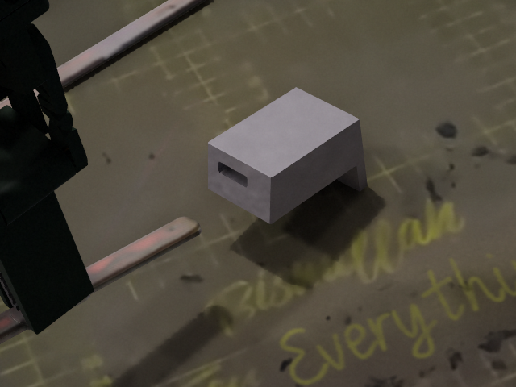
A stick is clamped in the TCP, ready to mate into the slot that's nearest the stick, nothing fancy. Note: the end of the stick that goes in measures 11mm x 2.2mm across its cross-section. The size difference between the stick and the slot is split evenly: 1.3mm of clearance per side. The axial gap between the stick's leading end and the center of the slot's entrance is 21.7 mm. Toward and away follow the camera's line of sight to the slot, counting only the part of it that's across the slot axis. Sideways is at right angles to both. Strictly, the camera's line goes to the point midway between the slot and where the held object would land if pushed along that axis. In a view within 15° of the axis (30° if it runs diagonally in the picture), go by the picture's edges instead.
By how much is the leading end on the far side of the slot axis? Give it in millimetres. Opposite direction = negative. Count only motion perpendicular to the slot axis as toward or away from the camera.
2.8
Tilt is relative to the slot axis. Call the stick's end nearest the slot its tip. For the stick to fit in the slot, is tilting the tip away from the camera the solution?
Yes
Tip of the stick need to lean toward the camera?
No
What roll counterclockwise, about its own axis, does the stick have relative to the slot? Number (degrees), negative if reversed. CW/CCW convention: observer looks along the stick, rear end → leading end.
5.5
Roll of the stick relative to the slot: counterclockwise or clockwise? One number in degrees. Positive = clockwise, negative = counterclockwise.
-5.5
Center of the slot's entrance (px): (232,174)
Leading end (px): (196,222)
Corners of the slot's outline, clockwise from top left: (218,161), (247,177), (247,188), (218,172)
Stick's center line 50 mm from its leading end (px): (74,288)
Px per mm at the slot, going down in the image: 2.9
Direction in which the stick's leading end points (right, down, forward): [0.77, -0.42, 0.47]
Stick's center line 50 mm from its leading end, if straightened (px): (88,293)
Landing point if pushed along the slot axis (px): (239,193)
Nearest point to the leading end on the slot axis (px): (189,202)
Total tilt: 9.4°
